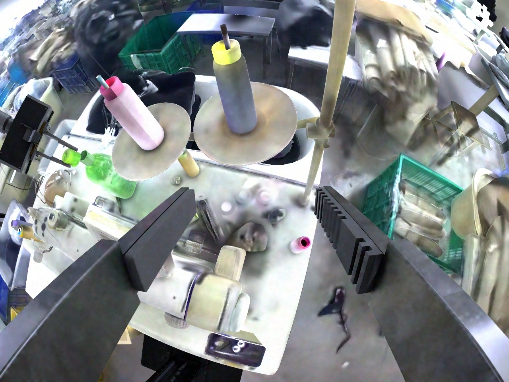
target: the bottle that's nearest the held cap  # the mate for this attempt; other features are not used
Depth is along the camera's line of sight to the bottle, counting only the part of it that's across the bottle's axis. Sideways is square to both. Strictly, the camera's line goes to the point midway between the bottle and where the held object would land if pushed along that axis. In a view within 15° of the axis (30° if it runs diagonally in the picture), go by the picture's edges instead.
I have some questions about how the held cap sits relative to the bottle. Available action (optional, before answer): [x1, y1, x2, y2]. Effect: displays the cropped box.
[30, 90, 130, 190]
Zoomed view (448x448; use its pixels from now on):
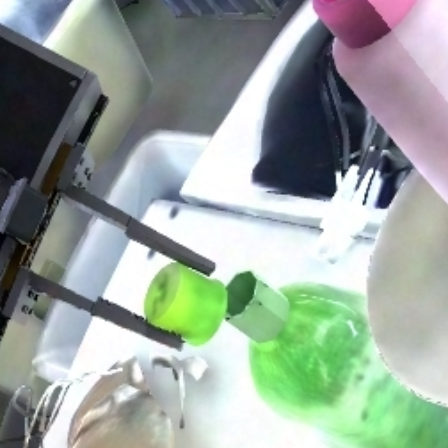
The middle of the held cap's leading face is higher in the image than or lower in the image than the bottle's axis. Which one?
lower
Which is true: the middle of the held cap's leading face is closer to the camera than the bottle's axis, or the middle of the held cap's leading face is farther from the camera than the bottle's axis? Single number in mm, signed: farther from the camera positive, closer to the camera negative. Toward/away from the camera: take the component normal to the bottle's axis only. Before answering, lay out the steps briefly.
Leading end at (206, 313), bottle at (238, 293)
Gap along the axis ≈ 3.9 mm
Pushed straight on, it lands at (210, 316)
Its miss has a component of 12.0 px farther from the camera
Scale that way ≈ 1.04 px/mm
Offset = 12.0 / 1.04 = 11.5 mm
=> 11.5
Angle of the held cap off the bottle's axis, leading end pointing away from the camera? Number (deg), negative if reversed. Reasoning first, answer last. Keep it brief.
If it were straight, the held cap would be seen about 54° from end-on
It's seen about 54° from end-on
Its tail end leans 54 - 54 = 0°
=> 0
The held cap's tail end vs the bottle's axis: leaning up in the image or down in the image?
down
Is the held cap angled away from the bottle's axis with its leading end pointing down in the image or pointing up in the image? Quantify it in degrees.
up, 4°
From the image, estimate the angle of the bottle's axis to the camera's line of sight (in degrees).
53°
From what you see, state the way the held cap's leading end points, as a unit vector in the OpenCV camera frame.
[0.06, 0.26, 0.96]
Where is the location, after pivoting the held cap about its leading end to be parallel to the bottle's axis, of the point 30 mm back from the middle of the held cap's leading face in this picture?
(170, 288)
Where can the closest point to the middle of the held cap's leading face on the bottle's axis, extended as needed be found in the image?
(233, 290)
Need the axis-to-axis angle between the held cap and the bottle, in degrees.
4°
